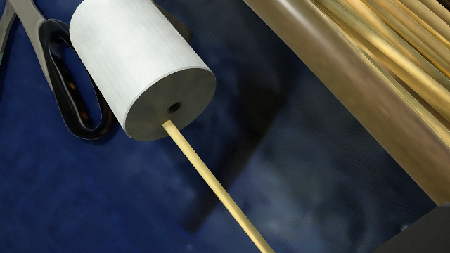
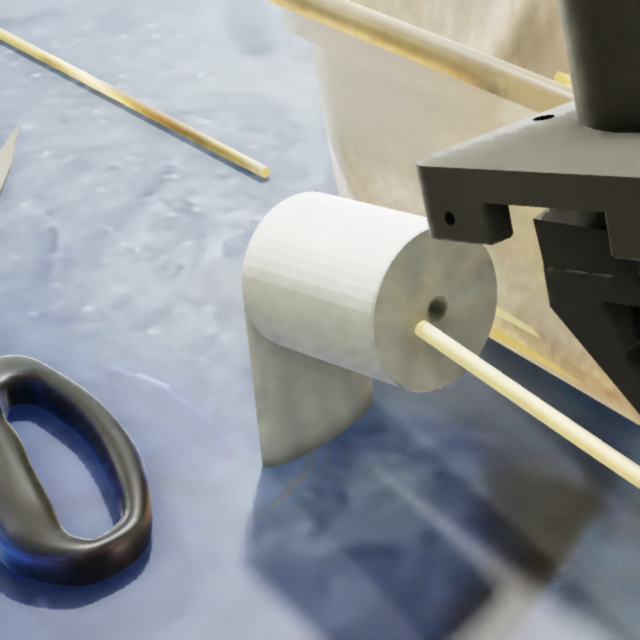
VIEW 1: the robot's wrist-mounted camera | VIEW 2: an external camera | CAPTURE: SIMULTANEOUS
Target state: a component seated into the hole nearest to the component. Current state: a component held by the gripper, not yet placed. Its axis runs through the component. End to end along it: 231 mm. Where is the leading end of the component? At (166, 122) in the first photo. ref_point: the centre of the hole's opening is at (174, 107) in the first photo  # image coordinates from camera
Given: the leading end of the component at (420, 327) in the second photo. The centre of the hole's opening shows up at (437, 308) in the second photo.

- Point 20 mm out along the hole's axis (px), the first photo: (203, 147)
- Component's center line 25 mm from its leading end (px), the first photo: (206, 172)
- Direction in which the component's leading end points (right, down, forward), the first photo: [-0.64, -0.77, 0.07]
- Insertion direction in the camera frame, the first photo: [-0.58, -0.74, 0.34]
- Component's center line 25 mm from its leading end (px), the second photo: (497, 378)
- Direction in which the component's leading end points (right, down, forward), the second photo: [-0.64, -0.45, 0.63]
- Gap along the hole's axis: 1.4 mm
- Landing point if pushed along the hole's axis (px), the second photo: (416, 326)
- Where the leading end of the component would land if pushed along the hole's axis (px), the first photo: (164, 120)
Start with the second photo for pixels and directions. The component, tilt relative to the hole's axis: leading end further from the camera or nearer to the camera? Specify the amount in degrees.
Nearer, 8°
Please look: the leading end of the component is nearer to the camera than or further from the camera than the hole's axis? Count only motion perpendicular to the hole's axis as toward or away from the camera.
Nearer
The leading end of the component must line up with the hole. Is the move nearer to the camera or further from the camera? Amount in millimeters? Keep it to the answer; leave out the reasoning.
Further, 4.8 mm
